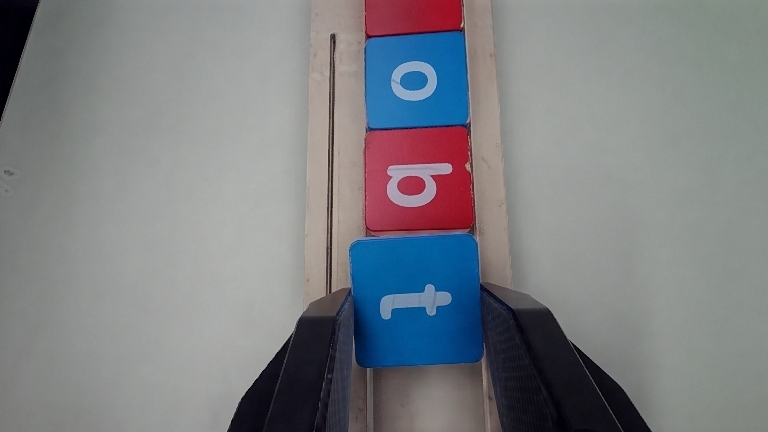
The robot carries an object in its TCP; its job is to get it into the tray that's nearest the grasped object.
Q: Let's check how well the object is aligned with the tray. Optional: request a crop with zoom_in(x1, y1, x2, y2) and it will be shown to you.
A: zoom_in(260, 2, 690, 432)
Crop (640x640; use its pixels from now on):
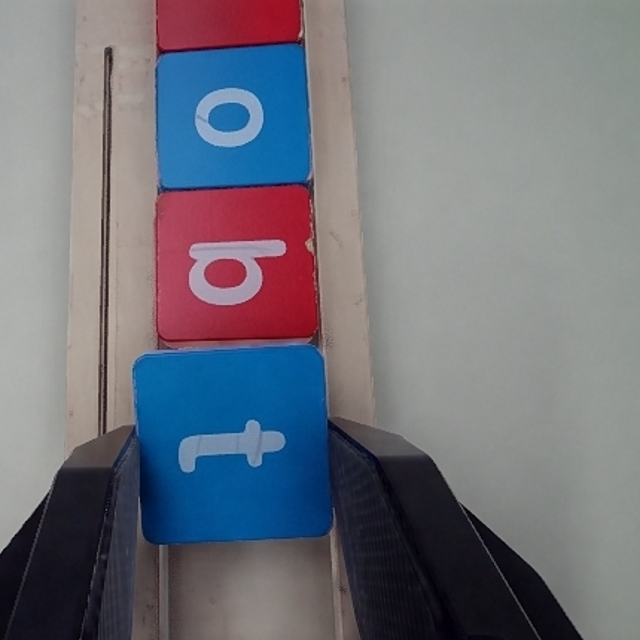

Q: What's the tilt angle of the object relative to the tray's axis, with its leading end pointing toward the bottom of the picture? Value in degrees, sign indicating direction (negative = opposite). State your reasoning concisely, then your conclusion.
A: Leading end at (230, 434)
10 mm back along its center line: (232, 447)
If it were straight, that would be at (228, 433)
The difference has a component of 13.1 px toward the bottom of the picture
At about 6.19 px/mm, that's 13.1 / 6.19 = 2.1 mm
Its back end leans asin(2.1 / 10) = 12° that way, so its leading end points toward the top of the picture
Answer: -12

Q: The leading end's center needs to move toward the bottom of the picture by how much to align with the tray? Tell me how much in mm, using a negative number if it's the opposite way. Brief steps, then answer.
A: Leading end at (230, 434), tray at (244, 509)
Gap along the axis ≈ 10.8 mm
Pushed straight in, it lands at (231, 434)
Its miss has a component of 75.5 px toward the top of the picture
Scale that way ≈ 5.24 px/mm
Offset = 75.5 / 5.24 = 14.4 mm
Answer: 14.4

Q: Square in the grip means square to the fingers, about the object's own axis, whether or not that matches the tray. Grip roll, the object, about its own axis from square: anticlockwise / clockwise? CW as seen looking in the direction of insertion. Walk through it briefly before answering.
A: Across its leading end, its midline runs from (142, 438) to (318, 429)
Square in the fingers, that would run from (142, 436) to (318, 432)
So it's rolled about 2° anticlockwise
Answer: Anticlockwise

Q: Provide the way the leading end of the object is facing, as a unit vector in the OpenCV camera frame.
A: [0.03, -0.02, 1.00]

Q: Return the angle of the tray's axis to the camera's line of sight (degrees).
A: 7 degrees

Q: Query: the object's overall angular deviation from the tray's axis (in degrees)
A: 13 degrees
